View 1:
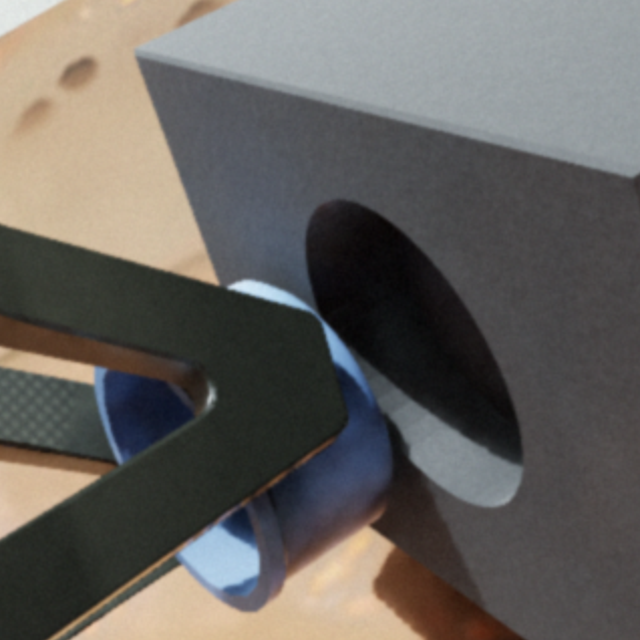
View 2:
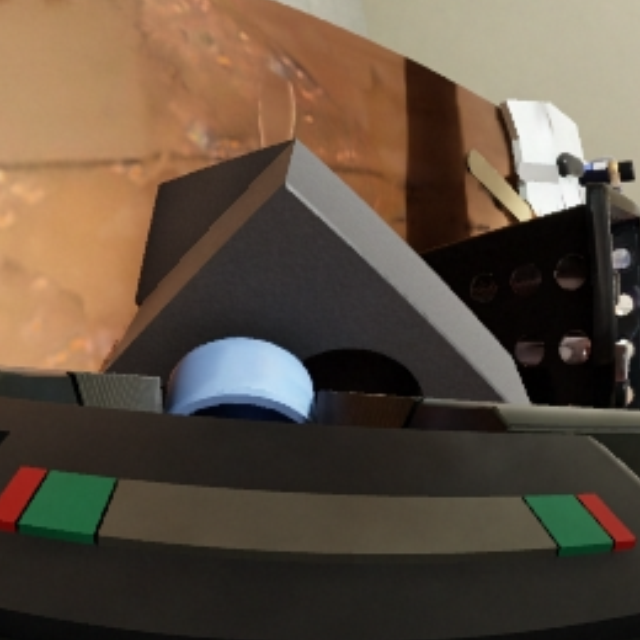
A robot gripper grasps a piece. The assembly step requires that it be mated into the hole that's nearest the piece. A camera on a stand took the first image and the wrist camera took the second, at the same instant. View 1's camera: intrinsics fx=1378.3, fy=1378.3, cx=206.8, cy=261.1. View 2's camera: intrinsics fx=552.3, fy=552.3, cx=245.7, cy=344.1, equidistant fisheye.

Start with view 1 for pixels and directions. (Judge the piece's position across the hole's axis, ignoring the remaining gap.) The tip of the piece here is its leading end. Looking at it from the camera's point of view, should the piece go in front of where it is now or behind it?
front

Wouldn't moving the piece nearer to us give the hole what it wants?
Yes

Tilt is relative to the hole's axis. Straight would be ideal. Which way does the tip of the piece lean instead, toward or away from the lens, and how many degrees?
Away from the lens, 7°
